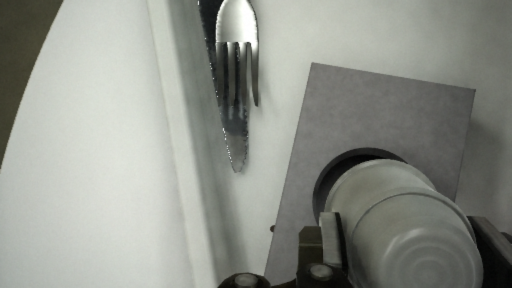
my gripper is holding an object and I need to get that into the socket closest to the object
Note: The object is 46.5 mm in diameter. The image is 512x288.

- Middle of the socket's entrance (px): (368, 202)
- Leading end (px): (381, 216)
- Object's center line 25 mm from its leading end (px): (394, 231)
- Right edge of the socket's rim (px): (426, 202)
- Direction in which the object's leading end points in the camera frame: [0.09, -0.07, 0.99]
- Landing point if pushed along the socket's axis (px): (379, 216)
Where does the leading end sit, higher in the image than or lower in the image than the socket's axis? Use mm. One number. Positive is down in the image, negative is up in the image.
5.9
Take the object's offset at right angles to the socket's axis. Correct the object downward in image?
No
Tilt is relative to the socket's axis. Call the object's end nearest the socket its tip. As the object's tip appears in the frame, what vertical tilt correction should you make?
Tip tilted down
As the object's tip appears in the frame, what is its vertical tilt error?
Tip tilted up
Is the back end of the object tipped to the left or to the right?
right
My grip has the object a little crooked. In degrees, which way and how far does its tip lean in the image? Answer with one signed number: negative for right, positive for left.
5°
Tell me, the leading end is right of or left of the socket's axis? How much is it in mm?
4.8 mm right
